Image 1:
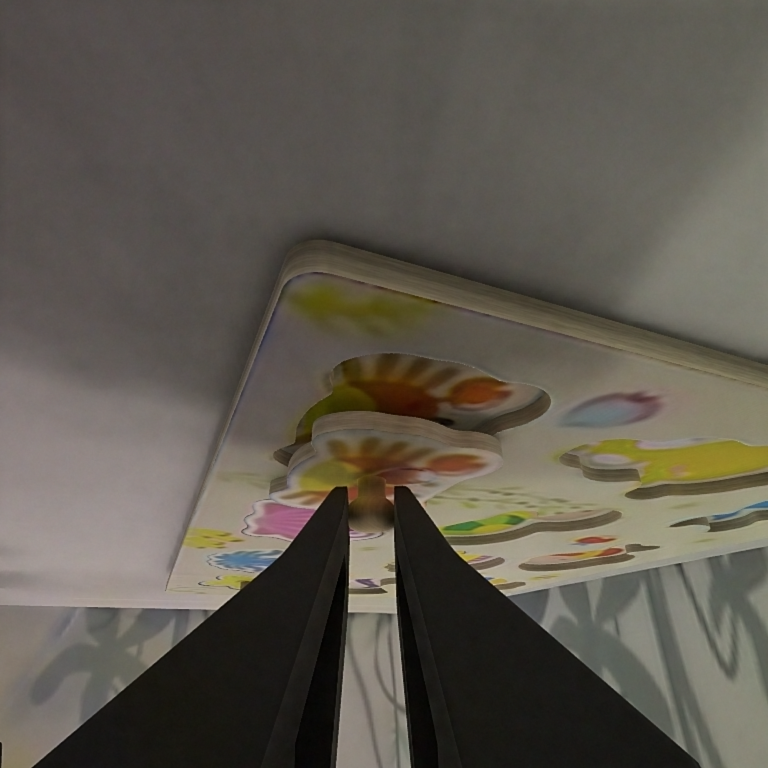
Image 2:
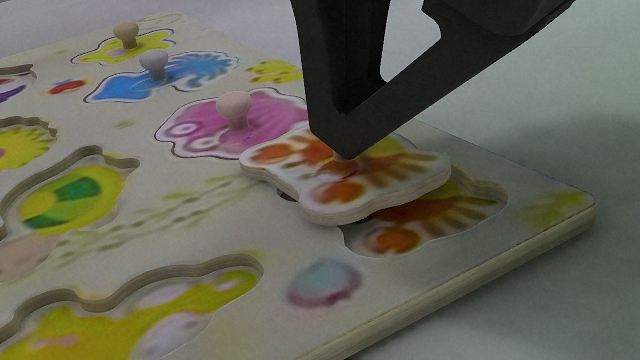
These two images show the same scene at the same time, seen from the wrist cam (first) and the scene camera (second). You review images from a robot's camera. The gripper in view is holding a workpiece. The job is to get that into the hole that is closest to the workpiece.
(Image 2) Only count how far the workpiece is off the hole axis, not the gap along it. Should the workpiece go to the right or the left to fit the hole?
It should go to the right.

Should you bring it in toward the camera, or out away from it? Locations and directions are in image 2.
In toward the camera

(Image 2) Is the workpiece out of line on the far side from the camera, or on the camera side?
On the far side from the camera, 14.9 mm.

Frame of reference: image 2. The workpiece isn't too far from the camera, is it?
Yes, it is.
